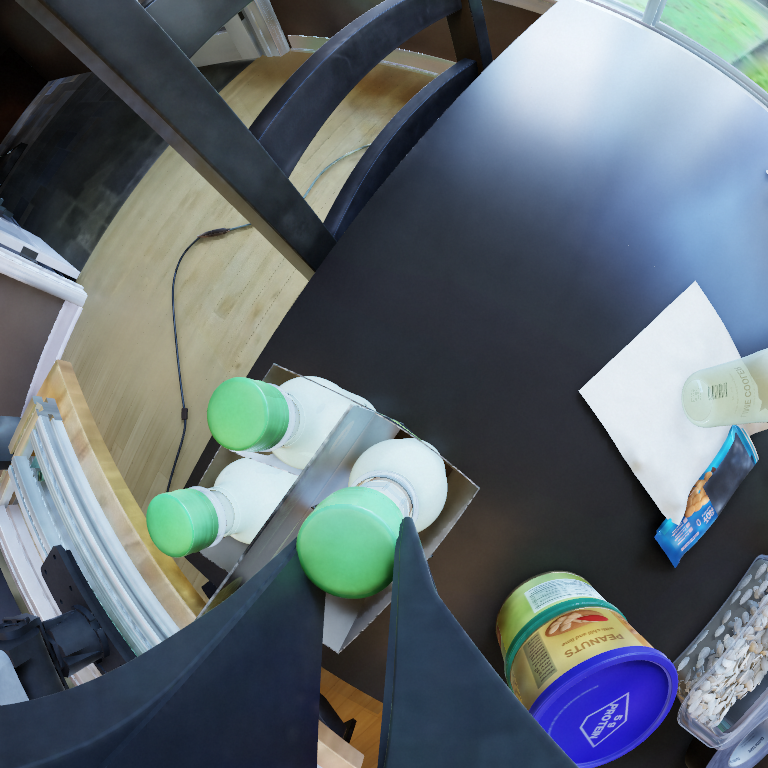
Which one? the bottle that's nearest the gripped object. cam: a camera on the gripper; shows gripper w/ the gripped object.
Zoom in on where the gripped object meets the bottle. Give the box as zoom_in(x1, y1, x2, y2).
zoom_in(250, 460, 420, 630)
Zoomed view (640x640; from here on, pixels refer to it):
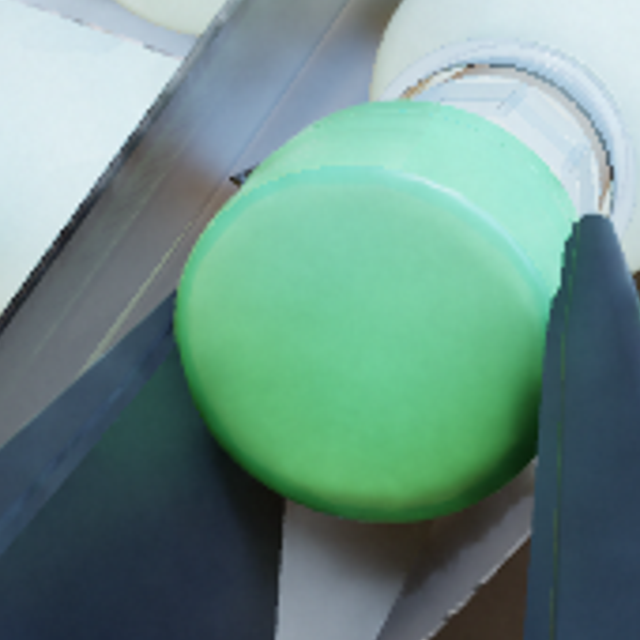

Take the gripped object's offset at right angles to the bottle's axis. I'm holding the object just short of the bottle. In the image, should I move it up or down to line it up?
up

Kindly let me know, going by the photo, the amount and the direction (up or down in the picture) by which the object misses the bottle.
Down, 1.1 mm

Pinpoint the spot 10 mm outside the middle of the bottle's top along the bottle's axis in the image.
(436, 244)

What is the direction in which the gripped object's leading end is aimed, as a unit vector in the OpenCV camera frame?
[0.11, 0.06, 0.99]

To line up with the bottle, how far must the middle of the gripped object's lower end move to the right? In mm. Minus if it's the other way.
1.1

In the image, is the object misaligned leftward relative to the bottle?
Yes

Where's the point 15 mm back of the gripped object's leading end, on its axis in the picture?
(368, 346)

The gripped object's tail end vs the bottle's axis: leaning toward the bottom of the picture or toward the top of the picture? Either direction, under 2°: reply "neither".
Down

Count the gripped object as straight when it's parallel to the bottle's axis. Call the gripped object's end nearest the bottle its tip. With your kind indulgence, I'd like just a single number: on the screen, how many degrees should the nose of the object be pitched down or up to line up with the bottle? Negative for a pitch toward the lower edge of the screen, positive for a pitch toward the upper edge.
-5°

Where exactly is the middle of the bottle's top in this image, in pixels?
(460, 217)

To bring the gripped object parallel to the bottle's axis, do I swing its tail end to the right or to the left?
Left

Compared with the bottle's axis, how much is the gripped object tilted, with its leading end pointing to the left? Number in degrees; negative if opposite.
2

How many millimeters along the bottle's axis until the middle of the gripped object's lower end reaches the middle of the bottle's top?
13.6 mm

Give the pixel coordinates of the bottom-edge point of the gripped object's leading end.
(415, 428)

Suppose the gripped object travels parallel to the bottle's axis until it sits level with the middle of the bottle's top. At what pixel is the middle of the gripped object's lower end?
(447, 229)

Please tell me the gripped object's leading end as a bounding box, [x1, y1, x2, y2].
[239, 100, 589, 427]

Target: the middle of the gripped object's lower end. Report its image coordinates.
(411, 270)
